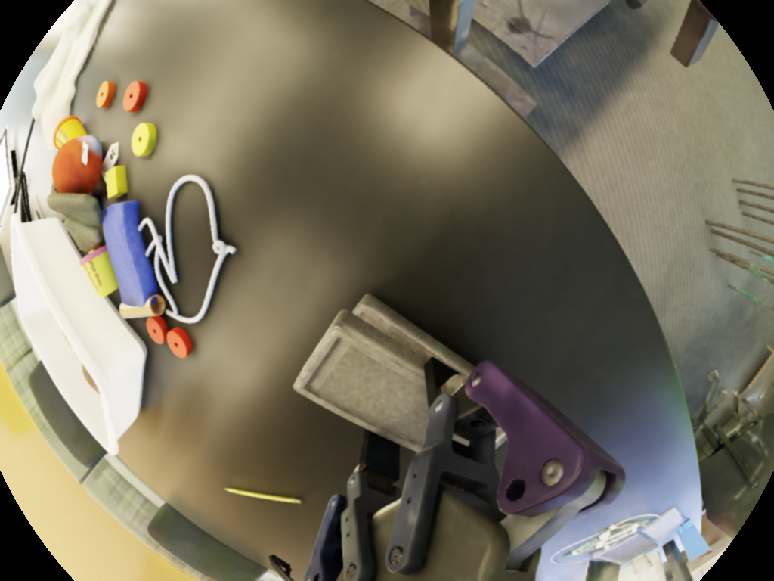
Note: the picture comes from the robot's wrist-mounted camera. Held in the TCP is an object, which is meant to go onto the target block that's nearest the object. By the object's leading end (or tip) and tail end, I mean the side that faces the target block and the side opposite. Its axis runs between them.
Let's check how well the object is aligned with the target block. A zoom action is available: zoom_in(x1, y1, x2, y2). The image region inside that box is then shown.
zoom_in(290, 200, 620, 530)
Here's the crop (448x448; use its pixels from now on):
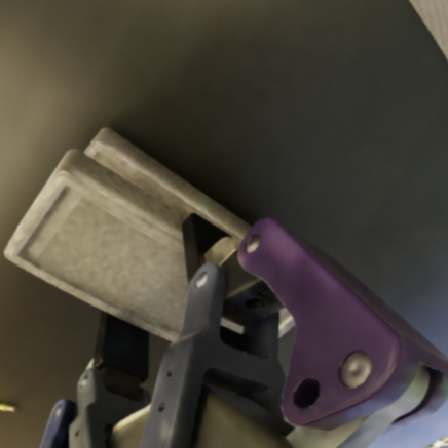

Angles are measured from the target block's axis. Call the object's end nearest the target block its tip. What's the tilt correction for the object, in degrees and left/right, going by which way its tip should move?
7° right

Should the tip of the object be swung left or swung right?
It should be swung right.
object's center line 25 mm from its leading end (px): (166, 292)
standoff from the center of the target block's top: 25.1 mm
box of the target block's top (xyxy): [46, 137, 287, 316]

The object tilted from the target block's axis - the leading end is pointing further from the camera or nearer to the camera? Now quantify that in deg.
further, 2 deg
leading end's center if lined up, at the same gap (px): (166, 271)
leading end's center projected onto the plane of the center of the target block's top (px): (168, 224)

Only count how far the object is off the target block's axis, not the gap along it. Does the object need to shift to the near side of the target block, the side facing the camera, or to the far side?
far

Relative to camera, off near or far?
Near
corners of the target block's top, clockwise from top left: (93, 137), (287, 268), (228, 316), (46, 204)
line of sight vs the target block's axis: 37 deg
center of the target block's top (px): (170, 240)
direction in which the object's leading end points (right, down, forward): [0.02, -0.32, 0.95]
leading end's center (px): (164, 255)
